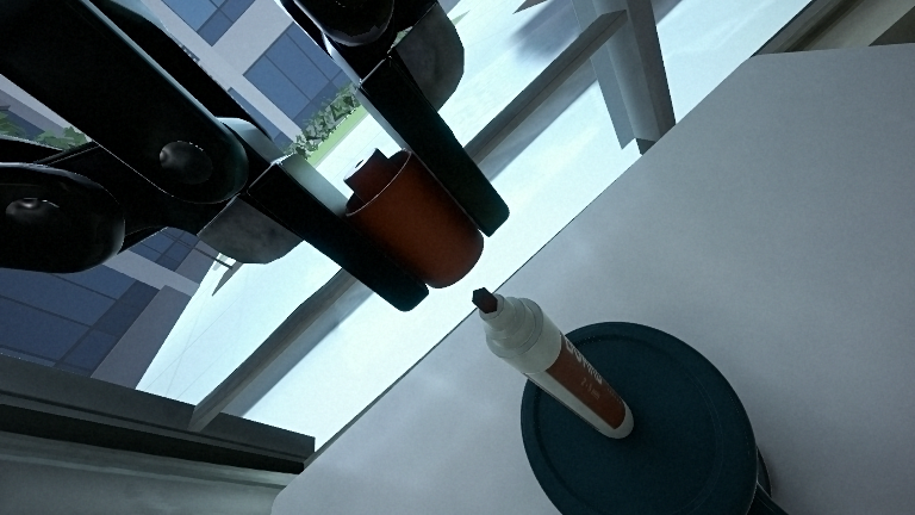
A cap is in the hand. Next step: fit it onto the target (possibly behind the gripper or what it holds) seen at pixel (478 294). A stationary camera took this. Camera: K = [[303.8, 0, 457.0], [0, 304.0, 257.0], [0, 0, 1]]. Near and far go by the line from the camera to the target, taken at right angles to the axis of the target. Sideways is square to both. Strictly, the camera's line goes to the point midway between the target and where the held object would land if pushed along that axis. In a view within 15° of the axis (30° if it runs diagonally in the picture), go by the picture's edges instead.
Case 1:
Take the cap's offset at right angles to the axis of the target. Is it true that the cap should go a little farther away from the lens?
No

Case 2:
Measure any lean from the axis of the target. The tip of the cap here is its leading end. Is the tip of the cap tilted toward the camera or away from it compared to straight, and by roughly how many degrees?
Toward the camera, 3°

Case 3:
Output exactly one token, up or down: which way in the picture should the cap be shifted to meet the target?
down
